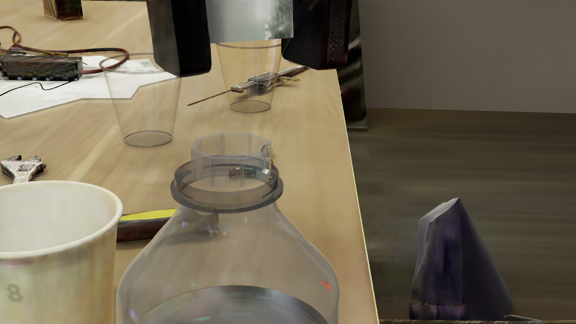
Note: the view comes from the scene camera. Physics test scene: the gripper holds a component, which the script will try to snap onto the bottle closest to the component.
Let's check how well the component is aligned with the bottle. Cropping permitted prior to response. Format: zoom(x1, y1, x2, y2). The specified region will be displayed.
zoom(80, 0, 380, 300)
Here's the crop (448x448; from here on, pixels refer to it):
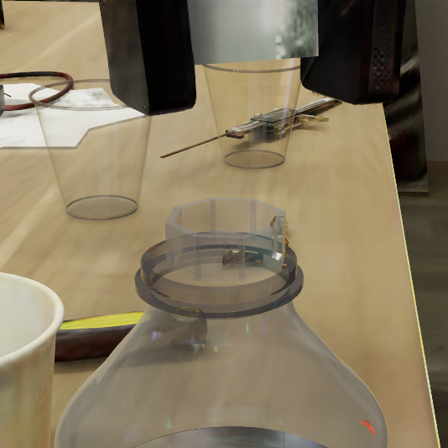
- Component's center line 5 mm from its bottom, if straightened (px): [237, 29]
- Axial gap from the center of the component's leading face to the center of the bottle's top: 28 mm
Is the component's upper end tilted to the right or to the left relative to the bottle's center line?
Left
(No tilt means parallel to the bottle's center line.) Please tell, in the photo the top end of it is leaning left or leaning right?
left
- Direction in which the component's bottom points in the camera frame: [0.06, 0.98, 0.20]
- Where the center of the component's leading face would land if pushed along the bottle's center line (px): [238, 224]
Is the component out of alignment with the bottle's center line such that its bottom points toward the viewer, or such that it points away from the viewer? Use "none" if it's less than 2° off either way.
Toward
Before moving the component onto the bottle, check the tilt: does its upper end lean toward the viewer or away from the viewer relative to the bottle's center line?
Away
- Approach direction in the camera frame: [-0.02, 0.93, 0.37]
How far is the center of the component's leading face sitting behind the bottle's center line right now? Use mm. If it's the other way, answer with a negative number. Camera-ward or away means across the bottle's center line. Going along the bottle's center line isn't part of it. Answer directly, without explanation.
-4
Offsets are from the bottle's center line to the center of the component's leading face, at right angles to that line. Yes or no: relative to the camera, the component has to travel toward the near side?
No
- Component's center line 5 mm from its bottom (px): [234, 29]
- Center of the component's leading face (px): [237, 61]
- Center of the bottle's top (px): [226, 216]
